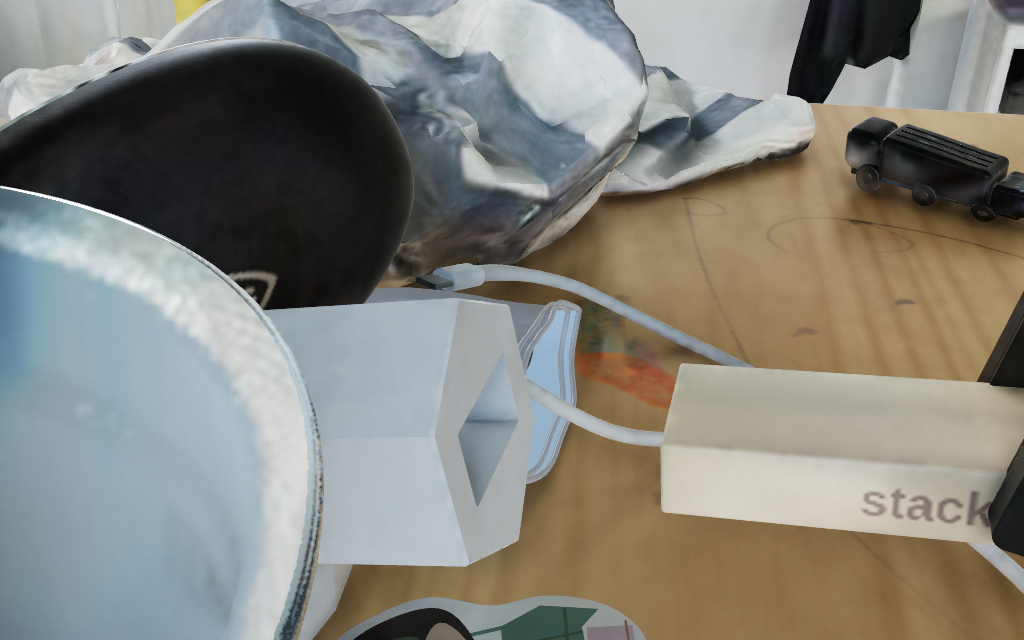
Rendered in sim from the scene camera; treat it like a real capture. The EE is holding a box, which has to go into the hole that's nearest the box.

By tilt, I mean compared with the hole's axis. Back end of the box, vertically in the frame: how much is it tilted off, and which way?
6°, down
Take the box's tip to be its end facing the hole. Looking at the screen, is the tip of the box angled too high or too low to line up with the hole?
Too high
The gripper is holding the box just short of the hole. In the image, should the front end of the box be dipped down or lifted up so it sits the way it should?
down
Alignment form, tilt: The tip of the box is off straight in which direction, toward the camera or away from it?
The tip is off straight by 5° toward the camera.
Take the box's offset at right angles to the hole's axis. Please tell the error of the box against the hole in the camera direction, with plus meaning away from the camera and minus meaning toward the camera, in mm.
-1 mm
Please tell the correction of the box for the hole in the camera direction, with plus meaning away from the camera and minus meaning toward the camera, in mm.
+1 mm
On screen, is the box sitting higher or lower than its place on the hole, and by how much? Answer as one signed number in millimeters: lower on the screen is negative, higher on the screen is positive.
-2 mm
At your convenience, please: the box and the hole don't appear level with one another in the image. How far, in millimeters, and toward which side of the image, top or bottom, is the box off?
Toward the bottom, 2 mm
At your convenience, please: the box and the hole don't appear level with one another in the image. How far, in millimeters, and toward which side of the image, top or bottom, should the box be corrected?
Toward the top, 2 mm
